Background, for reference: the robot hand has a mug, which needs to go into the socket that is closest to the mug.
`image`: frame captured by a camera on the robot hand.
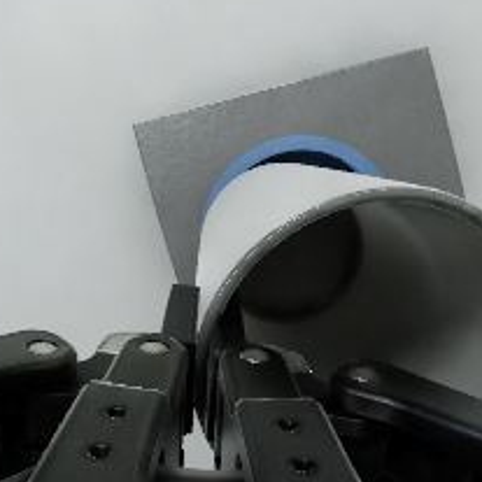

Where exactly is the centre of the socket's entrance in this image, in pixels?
[303, 236]
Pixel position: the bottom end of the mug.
[283, 243]
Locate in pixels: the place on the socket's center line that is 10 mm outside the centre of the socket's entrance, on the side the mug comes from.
[306, 241]
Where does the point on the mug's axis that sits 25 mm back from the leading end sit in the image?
[294, 258]
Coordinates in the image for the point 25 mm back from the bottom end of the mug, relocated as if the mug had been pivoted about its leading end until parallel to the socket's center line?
[289, 256]
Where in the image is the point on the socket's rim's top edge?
[302, 149]
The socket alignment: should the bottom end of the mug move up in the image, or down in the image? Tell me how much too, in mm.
2.0 mm up
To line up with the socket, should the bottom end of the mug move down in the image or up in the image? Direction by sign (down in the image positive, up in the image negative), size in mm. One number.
-2.0
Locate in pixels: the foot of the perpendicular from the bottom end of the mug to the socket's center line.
[304, 238]
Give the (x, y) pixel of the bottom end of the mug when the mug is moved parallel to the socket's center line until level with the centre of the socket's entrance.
[281, 241]
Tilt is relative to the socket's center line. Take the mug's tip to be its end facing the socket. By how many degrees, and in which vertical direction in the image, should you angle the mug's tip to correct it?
2° down
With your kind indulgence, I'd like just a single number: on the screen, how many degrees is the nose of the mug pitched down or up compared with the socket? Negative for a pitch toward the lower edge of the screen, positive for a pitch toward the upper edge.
+2°
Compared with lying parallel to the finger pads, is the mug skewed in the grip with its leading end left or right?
Left
